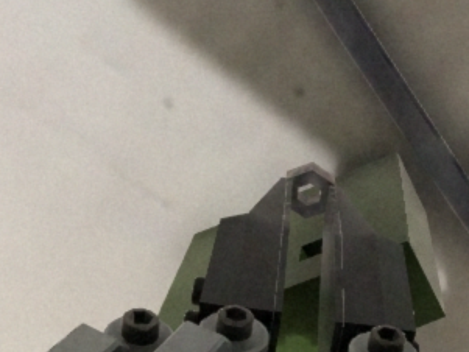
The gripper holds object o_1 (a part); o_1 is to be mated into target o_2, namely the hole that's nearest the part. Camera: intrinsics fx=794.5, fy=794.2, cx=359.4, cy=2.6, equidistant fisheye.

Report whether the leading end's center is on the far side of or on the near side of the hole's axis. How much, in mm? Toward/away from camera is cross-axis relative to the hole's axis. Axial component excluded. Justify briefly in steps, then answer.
Leading end at (318, 209), hole at (333, 240)
Gap along the axis ≈ 7.3 mm
Pushed straight in, it lands at (332, 236)
Its miss has a component of 4.2 px to the far side
Scale that way ≈ 1.69 px/mm
Offset = 4.2 / 1.69 = 2.5 mm
So: Far side, 2.5 mm

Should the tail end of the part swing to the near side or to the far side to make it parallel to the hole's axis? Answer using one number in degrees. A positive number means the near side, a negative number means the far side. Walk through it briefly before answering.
If it were straight, the part would be seen about 70° from end-on
It's seen about 63° from end-on
Its tail end leans 70 - 63 = 7° to the near side, so its leading end points to the far side
So: -7

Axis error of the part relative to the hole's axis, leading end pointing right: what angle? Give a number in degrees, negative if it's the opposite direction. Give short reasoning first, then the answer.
Leading end at (318, 209)
10 mm back along its center line: (300, 173)
If it were straight, that would be at (299, 171)
The difference has a component of 0.7 px right
At about 4.56 px/mm, that's 0.7 / 4.56 = 0.2 mm
Its tail end leans asin(0.2 / 10) = 1° that way, so its leading end points left
So: -1

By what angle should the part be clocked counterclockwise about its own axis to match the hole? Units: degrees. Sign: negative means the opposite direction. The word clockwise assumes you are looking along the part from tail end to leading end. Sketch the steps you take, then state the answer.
Across its leading end, its midline runs from (302, 215) to (335, 204)
Matched to the hole, that would run from (302, 215) to (335, 203)
So it's rolled about 1° clockwise
So: 1

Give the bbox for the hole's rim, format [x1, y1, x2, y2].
[298, 219, 367, 262]

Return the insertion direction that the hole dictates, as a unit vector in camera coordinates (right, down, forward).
[0.41, 0.90, 0.14]
